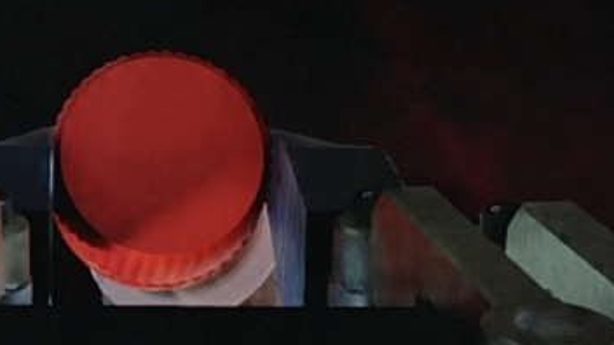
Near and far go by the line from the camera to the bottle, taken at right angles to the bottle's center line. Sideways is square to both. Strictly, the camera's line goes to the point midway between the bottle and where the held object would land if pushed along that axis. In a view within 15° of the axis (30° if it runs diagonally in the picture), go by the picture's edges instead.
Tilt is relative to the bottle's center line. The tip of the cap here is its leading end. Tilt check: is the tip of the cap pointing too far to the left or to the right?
left

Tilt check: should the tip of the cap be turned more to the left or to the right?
right

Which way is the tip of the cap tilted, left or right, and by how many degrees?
Left, 11 degrees

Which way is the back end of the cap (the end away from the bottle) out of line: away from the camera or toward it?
Toward it
